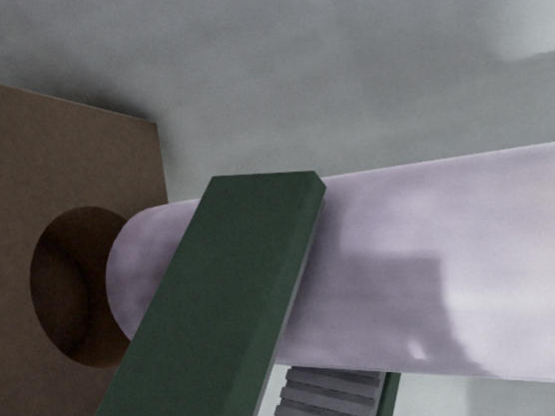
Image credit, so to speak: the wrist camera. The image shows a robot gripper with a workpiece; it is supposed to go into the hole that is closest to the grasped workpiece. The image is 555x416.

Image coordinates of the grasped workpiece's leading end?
[154, 279]
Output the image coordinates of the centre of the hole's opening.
[102, 284]
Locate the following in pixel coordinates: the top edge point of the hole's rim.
[83, 206]
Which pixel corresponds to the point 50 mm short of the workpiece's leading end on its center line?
[334, 271]
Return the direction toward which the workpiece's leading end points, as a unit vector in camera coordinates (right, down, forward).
[-0.81, 0.08, 0.58]
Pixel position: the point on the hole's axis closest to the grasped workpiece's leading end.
[116, 281]
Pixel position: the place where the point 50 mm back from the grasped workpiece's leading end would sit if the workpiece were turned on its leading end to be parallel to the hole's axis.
[328, 237]
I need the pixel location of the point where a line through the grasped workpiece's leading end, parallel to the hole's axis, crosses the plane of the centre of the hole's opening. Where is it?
[141, 283]
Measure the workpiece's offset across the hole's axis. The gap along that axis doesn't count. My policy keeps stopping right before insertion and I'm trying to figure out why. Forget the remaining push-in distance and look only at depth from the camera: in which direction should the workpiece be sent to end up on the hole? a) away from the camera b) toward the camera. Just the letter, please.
b
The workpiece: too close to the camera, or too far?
Too far
